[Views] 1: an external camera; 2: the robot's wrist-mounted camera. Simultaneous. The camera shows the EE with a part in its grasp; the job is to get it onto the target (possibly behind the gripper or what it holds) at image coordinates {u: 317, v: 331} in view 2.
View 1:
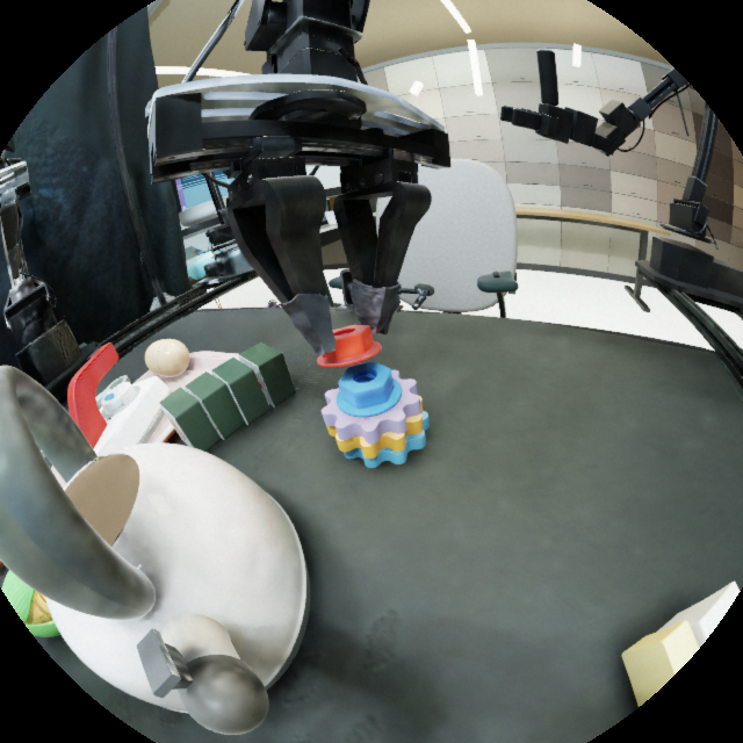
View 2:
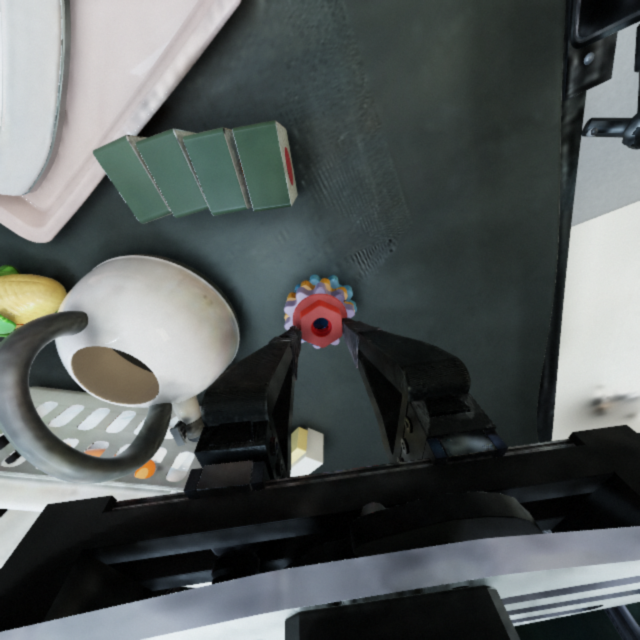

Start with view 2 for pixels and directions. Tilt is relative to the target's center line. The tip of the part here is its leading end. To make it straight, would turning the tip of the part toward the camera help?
Yes
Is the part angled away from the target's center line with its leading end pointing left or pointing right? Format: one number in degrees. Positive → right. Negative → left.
-5
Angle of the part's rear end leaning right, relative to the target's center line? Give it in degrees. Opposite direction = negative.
5
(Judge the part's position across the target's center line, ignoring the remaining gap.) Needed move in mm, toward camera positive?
-14 mm
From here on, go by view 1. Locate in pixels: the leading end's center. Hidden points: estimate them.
(349, 355)
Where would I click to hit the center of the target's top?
(364, 375)
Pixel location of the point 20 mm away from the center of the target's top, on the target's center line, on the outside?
(357, 339)
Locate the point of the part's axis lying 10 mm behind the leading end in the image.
(345, 337)
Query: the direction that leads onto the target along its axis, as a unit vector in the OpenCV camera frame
[0.16, 0.83, 0.54]
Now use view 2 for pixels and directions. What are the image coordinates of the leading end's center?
(320, 319)
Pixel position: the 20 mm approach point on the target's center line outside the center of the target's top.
(316, 350)
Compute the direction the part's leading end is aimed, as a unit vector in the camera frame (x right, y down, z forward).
[-0.07, -0.38, 0.92]
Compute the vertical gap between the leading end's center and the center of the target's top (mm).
6 mm
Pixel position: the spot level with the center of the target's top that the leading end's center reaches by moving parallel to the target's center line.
(320, 314)
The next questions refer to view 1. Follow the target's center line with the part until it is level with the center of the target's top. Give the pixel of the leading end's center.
(351, 364)
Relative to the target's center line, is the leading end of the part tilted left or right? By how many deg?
right, 1 deg
